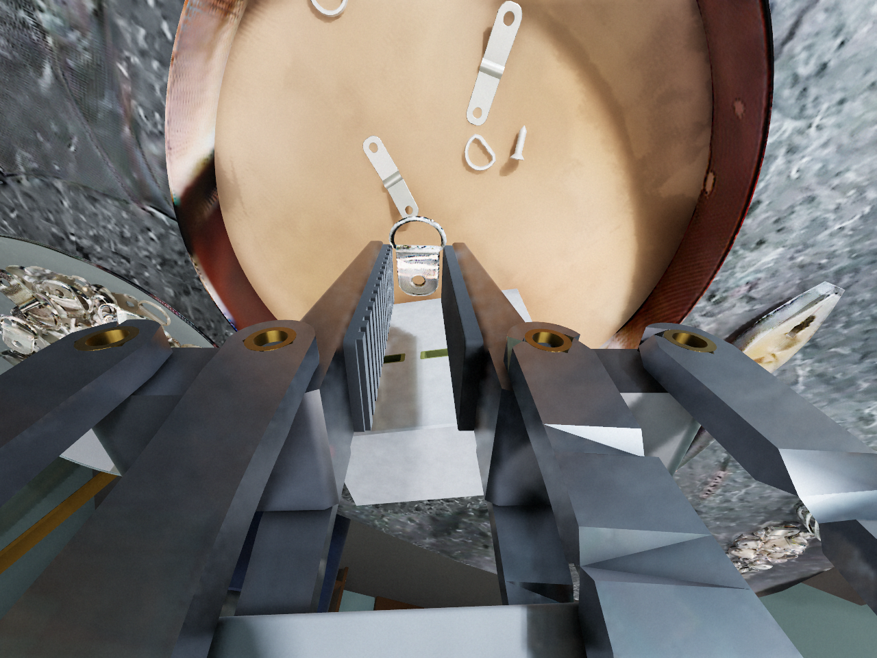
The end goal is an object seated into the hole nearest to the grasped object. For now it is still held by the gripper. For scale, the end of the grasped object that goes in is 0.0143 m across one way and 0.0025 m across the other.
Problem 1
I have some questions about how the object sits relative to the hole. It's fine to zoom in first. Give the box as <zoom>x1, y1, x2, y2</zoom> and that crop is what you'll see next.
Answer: <zoom>320, 150, 560, 390</zoom>
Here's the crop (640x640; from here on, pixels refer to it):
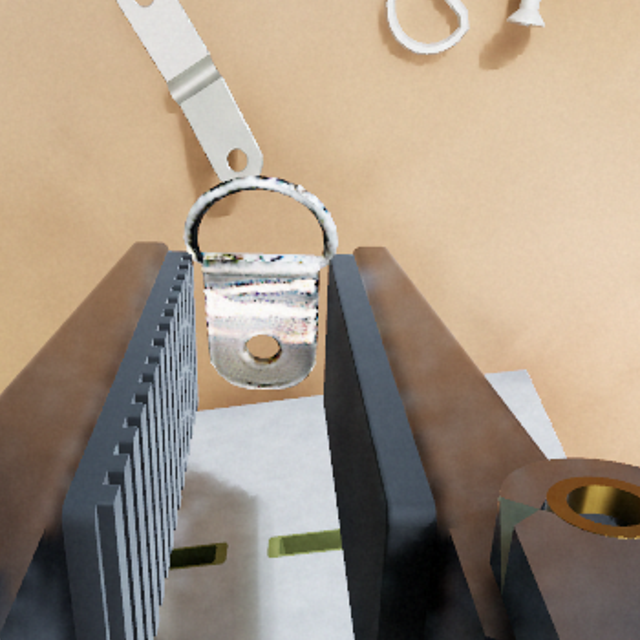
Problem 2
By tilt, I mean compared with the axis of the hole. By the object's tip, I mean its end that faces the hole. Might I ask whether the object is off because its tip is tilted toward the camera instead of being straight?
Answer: No
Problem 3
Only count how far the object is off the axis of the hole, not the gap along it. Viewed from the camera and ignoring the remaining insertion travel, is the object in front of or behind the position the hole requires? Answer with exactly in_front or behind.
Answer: behind
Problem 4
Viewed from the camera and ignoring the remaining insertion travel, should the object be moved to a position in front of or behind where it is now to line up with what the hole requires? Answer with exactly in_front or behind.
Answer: in_front
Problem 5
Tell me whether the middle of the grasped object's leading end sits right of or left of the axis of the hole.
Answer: Left
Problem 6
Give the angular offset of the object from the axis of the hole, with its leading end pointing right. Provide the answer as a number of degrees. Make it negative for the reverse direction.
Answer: -8
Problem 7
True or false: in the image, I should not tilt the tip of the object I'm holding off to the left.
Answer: True
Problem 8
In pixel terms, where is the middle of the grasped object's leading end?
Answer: (263, 387)
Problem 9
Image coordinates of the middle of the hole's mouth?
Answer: (331, 540)
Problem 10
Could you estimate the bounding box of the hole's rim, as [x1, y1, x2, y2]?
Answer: [278, 525, 386, 555]
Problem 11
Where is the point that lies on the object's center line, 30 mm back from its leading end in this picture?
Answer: (259, 180)
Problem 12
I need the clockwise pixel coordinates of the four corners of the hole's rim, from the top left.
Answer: (279, 537), (384, 525), (386, 542), (278, 555)
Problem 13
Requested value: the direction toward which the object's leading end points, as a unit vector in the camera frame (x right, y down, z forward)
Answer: [-0.03, 0.71, 0.70]
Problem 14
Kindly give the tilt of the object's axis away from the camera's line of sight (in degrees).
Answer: 51 degrees
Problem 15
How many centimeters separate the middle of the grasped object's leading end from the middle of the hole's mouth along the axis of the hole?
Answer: 2.7 cm
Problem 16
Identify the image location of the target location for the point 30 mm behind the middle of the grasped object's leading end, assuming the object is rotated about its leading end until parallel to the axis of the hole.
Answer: (218, 164)
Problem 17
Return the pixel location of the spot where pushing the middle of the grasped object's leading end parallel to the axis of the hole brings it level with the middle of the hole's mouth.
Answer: (294, 543)
